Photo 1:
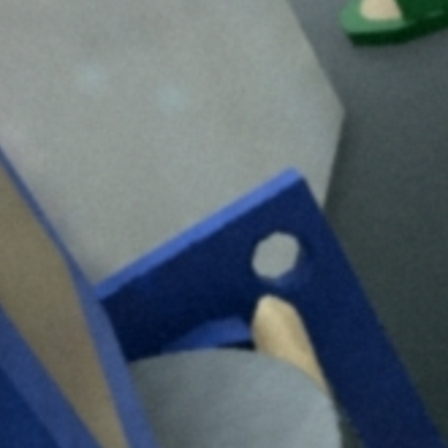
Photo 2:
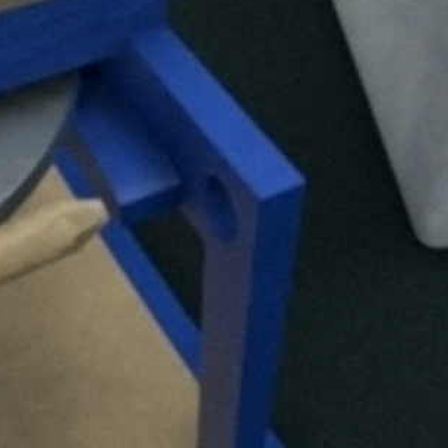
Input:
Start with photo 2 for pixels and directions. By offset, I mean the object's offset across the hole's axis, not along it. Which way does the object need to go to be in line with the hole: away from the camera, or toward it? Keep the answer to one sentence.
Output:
It needs to go toward the camera.

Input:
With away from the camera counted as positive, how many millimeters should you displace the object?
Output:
-3.2 mm

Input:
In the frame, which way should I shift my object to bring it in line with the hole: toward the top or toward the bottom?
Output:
bottom

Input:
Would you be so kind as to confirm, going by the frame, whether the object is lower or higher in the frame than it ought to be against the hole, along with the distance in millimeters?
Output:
Higher, 5.7 mm

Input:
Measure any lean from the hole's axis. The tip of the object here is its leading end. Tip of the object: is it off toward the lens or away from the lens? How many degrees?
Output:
Toward the lens, 16.8°

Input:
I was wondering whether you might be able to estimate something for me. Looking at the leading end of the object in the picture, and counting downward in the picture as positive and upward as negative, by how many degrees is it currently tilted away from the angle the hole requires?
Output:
-2.6°

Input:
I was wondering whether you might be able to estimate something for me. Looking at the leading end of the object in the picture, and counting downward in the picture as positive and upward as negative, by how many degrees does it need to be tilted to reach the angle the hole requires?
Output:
+2.6°

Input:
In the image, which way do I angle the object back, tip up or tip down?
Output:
Tip down
